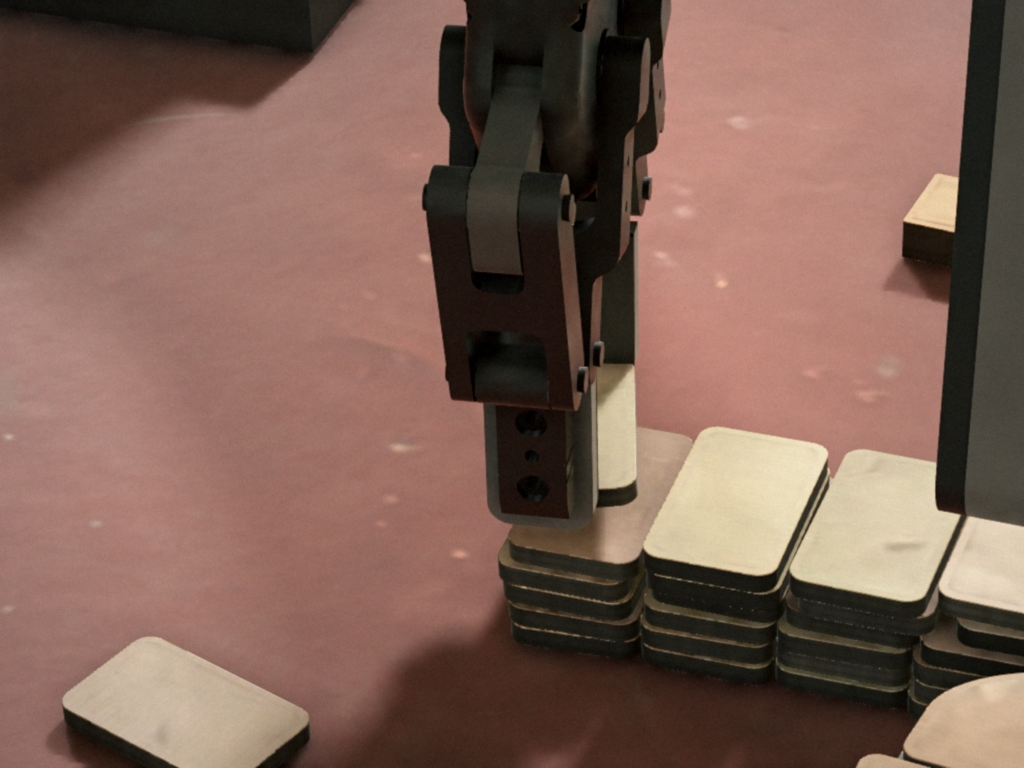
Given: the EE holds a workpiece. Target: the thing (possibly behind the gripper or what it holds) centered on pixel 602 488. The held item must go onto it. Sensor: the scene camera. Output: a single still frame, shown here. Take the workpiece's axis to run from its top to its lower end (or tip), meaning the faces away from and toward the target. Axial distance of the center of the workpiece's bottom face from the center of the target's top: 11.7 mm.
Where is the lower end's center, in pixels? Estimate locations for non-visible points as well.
(569,443)

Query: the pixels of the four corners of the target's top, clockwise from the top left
(572,414), (699,436), (633,567), (501,543)

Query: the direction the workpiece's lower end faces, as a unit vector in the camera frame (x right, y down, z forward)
[0.10, 0.82, 0.56]

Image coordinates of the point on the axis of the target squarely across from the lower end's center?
(601,444)

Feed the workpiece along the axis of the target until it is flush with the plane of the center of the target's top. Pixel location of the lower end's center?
(570,487)

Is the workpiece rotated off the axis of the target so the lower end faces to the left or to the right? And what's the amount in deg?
4° right

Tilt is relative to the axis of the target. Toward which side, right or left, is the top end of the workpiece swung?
left

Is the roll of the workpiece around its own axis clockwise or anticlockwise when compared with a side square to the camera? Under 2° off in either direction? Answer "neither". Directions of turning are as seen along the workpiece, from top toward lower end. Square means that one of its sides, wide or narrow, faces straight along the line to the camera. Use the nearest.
clockwise

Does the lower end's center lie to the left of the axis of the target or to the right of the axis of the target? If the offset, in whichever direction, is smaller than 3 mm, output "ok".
left

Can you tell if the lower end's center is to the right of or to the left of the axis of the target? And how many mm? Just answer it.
6.7 mm left

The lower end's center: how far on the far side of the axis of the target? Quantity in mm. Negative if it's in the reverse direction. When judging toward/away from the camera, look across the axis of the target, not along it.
+0.5

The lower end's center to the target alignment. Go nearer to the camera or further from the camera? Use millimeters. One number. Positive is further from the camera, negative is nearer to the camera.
-0.5

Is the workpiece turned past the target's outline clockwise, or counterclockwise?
counterclockwise

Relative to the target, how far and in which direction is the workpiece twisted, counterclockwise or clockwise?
It's twisted 18° counterclockwise.

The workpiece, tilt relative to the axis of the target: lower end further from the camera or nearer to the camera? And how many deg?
1° nearer

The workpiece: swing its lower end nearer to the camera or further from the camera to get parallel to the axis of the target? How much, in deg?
1° further

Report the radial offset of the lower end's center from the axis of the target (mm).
6.8
